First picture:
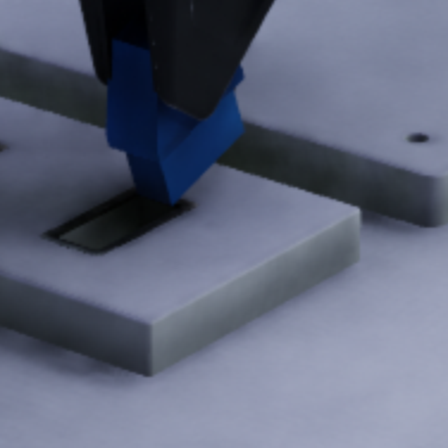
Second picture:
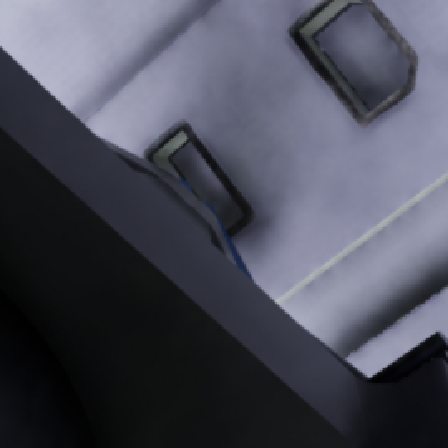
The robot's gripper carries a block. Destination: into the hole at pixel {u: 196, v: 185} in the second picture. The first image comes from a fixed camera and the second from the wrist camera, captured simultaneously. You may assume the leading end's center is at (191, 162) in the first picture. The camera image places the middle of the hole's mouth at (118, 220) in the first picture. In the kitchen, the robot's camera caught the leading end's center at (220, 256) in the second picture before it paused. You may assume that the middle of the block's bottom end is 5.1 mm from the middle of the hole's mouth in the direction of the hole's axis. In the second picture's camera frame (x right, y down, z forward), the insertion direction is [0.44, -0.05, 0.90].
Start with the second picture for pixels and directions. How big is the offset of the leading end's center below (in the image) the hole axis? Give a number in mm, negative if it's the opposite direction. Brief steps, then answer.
Leading end at (220, 256), hole at (196, 185)
Gap along the axis ≈ 5.1 mm
Pushed straight in, it lands at (230, 254)
Its miss has a component of 72.3 px down in the image
Scale that way ≈ 5.45 px/mm
Offset = 72.3 / 5.45 = 13.3 mm
Answer: 13.3
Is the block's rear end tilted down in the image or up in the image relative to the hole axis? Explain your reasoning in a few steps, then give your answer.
Leading end at (220, 256)
10 mm back along its center line: (190, 244)
If it were straight, that would be at (200, 260)
The difference has a component of 16.9 px up in the image
At about 5.87 px/mm, that's 16.9 / 5.87 = 2.9 mm
Its rear end leans asin(2.9 / 10) = 17° that way, so its leading end points down in the image
Answer: Up
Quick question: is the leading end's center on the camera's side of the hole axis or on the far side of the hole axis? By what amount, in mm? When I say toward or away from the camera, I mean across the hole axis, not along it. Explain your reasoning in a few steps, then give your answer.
The second picture: leading end at (220, 256), hole at (196, 185)
The first picture: leading end at (191, 162), hole at (118, 220)
Let g be the gap along the axis, d the offset away from the second picture's camera, and s the offset downward in the second picture
s ≈ 13.3 mm
In the second picture it looks -4.0 mm out along the axis: 0.36 g + 0.93 d - 0.08 s = -4.0
In the first picture it looks 8.5 mm out along the axis: 0.91 g - 0.39 d + 0.14 s = 8.5
Solving: g = 5.1 mm, d = -5.1 mm
Answer: Camera's side, 5.1 mm
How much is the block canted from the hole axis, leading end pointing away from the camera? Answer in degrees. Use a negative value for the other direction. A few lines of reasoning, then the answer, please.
Leading end at (220, 256)
10 mm back along its center line: (190, 244)
If it were straight, that would be at (200, 260)
The difference has a component of 9.4 px away from the camera
At about 5.47 px/mm, that's 9.4 / 5.47 = 1.7 mm
Its rear end leans asin(1.7 / 10) = 10° that way, so its leading end points towards the camera
Answer: -10
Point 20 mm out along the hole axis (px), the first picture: (117, 94)
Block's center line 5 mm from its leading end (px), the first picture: (184, 136)
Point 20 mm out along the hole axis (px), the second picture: (152, 186)
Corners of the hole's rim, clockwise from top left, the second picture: (148, 157), (181, 128), (245, 215), (210, 243)
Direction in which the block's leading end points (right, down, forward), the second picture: [0.60, 0.22, 0.77]
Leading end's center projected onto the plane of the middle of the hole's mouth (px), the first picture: (191, 194)
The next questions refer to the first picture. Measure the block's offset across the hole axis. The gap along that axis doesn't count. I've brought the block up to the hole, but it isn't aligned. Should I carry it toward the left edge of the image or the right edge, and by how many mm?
The left edge, 10.6 mm
